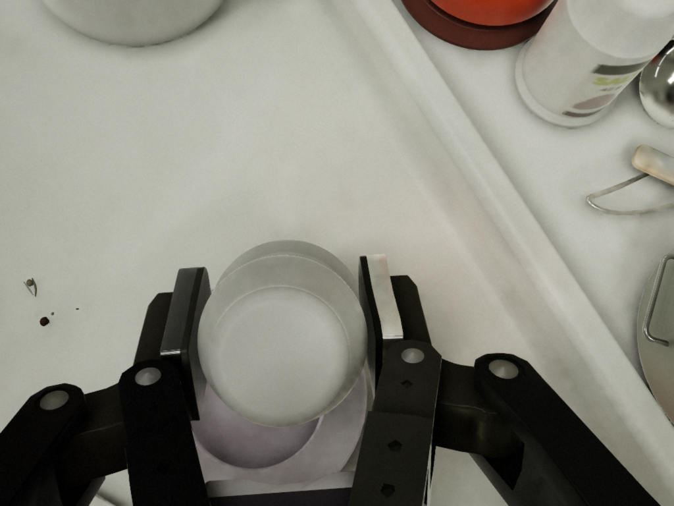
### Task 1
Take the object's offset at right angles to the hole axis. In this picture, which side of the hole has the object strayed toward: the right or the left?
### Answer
It has strayed toward the right.
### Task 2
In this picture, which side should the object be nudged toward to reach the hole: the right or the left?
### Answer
It should be nudged toward the left.
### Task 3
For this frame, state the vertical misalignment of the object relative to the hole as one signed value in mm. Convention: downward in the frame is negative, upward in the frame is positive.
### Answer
+20.1 mm
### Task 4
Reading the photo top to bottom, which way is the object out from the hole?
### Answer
Toward the top
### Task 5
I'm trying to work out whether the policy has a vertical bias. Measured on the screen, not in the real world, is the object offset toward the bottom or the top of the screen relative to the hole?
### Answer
Top
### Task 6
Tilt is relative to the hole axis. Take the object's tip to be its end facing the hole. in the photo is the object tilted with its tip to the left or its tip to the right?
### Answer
right
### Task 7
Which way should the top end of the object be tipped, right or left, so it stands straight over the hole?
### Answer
It should be tipped right.
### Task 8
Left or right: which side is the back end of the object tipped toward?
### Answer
Left
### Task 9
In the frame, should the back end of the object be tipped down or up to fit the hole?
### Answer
up
